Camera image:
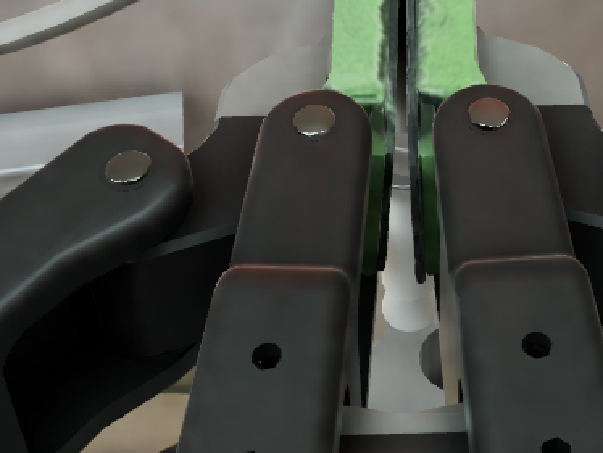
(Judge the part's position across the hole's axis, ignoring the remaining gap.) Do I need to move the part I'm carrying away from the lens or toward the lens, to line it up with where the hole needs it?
I need to move it away from the lens.

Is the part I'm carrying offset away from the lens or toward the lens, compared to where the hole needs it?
It's offset toward the lens.

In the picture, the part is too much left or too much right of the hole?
Too much left

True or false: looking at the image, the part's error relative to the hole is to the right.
False

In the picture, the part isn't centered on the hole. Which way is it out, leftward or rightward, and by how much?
Leftward, 8.3 mm
